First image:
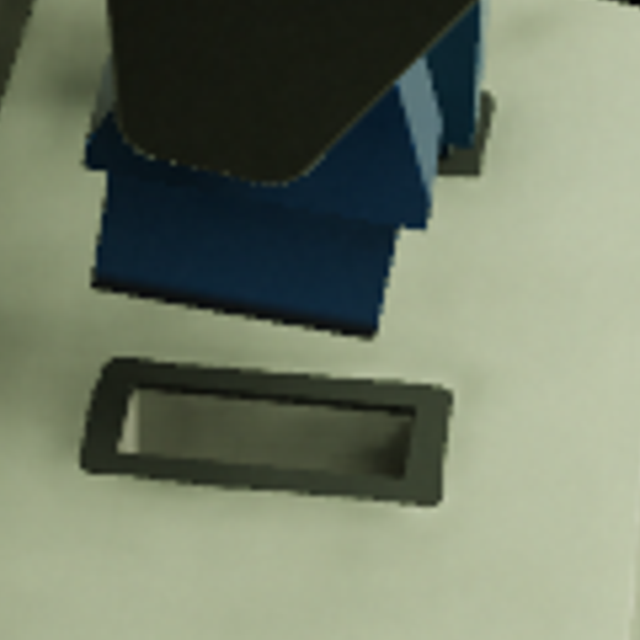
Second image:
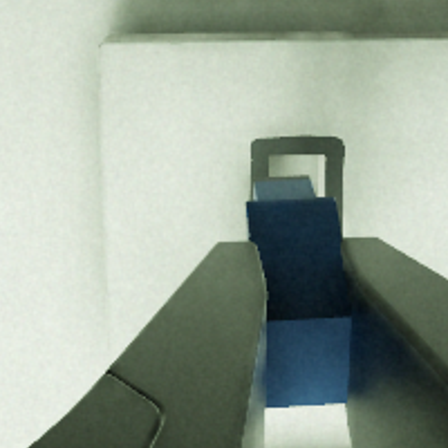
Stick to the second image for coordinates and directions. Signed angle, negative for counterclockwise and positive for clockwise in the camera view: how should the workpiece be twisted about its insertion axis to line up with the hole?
1.8°

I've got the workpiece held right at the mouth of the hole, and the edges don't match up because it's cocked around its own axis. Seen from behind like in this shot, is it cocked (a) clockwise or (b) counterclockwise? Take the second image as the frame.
b

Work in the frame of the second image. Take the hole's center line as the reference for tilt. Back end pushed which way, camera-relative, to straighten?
Toward the camera.

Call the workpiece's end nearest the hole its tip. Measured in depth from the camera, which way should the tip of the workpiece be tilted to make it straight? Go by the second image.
Away from the camera

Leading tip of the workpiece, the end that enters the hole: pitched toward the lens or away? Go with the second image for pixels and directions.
Toward the lens

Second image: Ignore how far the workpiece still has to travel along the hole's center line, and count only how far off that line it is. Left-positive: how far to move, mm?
-2.4 mm

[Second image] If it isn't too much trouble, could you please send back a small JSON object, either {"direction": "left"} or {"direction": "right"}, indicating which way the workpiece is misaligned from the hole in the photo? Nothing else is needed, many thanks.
{"direction": "left"}

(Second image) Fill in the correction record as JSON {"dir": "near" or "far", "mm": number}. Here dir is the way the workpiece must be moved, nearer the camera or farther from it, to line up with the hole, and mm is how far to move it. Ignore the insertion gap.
{"dir": "far", "mm": 2.3}
